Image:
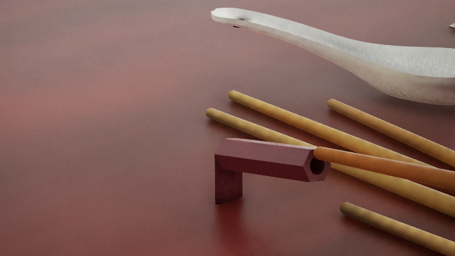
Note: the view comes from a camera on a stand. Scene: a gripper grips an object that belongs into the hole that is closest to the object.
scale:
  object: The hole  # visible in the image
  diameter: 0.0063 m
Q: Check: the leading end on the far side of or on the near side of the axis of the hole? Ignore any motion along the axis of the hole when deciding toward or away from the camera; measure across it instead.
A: near side
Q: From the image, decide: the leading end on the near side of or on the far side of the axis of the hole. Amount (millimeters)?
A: near side, 2.7 mm
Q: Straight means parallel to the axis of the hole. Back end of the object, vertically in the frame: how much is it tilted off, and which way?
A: 3°, down
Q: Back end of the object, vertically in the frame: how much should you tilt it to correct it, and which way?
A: 3°, up
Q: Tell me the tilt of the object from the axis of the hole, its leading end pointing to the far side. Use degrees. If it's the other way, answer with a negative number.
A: 3
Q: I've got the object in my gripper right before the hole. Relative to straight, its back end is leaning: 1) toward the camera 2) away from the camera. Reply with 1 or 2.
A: 1
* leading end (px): (317, 152)
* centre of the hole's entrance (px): (317, 165)
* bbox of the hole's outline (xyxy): [310, 155, 324, 175]
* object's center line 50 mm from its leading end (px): (420, 173)
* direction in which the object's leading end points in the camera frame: [-0.56, -0.11, 0.82]
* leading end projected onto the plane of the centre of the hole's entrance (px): (312, 152)
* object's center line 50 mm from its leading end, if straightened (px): (428, 166)
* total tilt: 4°
